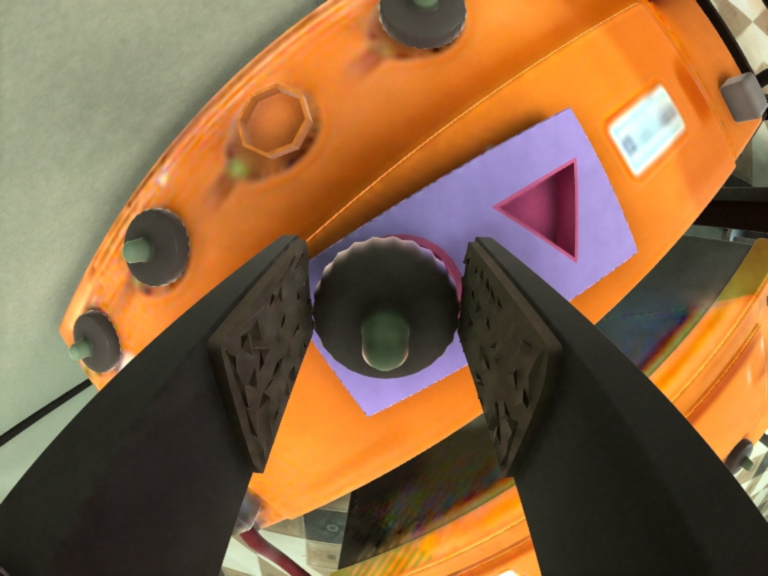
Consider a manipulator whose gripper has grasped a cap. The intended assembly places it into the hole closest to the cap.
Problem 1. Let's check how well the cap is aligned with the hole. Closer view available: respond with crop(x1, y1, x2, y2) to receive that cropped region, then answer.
crop(270, 140, 510, 380)
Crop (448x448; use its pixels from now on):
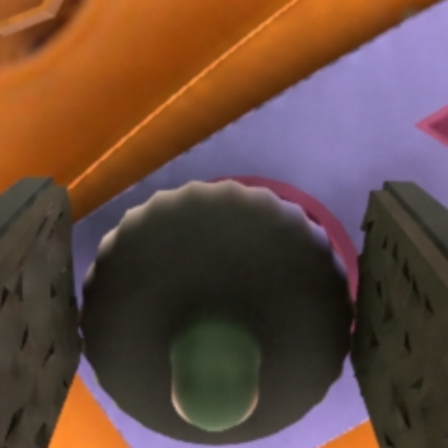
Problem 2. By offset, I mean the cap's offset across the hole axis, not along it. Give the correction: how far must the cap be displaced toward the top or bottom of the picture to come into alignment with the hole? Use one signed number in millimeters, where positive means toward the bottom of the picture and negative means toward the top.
+4.9 mm
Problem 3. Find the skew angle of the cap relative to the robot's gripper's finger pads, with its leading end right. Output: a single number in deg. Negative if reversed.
0
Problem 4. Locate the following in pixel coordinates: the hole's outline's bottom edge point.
(241, 403)
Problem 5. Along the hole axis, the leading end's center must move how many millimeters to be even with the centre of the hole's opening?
Hard to tell when looking along the axis: about 15 to 27 mm. A look from the side would help.
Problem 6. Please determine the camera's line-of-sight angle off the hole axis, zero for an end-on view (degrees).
14
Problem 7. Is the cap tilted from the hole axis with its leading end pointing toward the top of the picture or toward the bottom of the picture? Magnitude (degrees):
11° up
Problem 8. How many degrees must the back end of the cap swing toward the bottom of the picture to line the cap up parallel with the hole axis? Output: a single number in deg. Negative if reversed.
-11
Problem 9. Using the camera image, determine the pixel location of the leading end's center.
(216, 305)
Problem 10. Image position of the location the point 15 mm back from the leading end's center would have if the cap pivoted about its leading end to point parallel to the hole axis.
(212, 337)
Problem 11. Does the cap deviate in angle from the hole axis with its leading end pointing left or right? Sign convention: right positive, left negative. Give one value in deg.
-1
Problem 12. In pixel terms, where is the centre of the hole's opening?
(242, 300)
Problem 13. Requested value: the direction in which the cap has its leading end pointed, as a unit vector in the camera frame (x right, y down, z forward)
[0.02, -0.39, 0.92]
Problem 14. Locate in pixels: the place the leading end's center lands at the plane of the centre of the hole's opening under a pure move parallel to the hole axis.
(221, 272)
